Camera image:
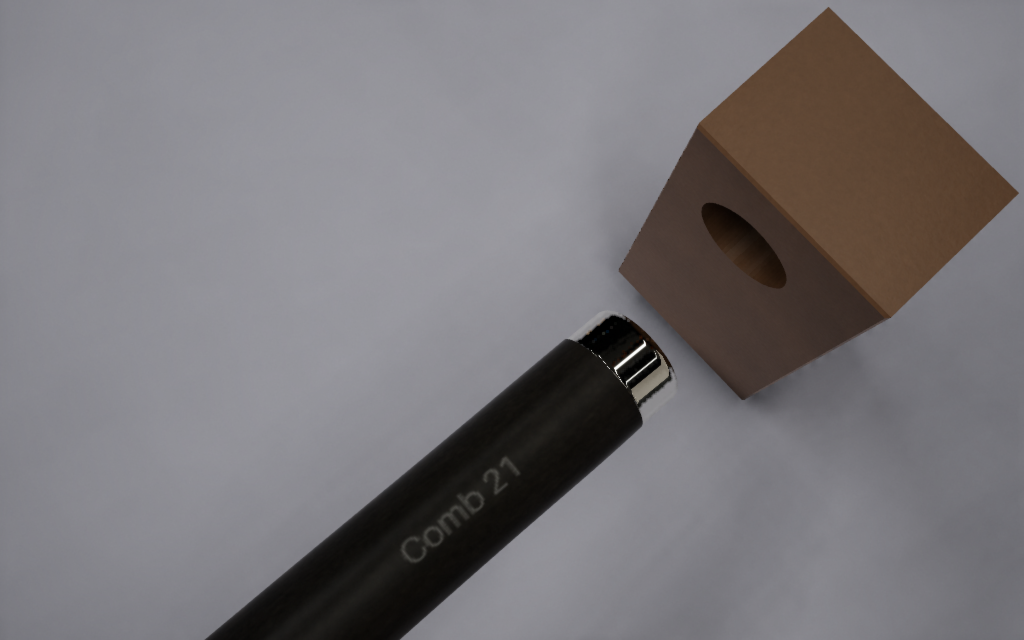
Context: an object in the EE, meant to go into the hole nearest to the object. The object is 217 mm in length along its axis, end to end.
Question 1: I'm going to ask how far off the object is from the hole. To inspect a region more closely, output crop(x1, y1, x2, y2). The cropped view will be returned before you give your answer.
crop(300, 10, 930, 640)
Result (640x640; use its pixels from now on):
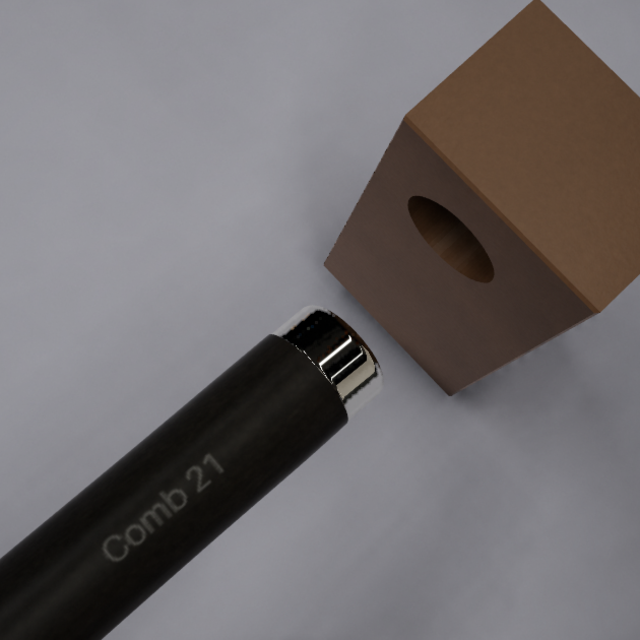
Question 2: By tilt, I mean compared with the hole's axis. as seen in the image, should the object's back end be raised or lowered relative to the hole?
it should be lowered.
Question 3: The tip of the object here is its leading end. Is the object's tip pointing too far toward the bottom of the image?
Yes
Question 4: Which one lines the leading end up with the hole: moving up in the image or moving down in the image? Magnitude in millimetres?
up, 1.2 mm
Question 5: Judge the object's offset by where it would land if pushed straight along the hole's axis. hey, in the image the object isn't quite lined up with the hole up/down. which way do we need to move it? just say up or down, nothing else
up
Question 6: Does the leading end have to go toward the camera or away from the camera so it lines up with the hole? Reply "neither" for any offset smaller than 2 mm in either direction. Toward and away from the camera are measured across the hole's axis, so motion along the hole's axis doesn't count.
away
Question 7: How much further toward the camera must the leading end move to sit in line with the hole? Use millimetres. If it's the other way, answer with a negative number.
-3.1
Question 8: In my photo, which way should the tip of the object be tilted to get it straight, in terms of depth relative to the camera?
Toward the camera
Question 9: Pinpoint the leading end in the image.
(348, 344)
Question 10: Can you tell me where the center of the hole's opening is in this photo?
(450, 239)
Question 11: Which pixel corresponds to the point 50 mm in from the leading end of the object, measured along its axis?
(111, 547)
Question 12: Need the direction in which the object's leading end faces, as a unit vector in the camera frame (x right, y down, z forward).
[0.75, -0.61, 0.28]
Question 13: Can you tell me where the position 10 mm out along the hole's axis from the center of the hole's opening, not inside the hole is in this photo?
(408, 278)
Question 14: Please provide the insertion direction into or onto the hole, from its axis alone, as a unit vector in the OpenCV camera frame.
[0.73, -0.66, 0.16]
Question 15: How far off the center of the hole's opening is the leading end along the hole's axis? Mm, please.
25.9 mm
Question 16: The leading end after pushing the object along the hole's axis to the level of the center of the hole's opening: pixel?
(460, 240)
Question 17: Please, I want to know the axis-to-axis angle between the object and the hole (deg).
7.4°
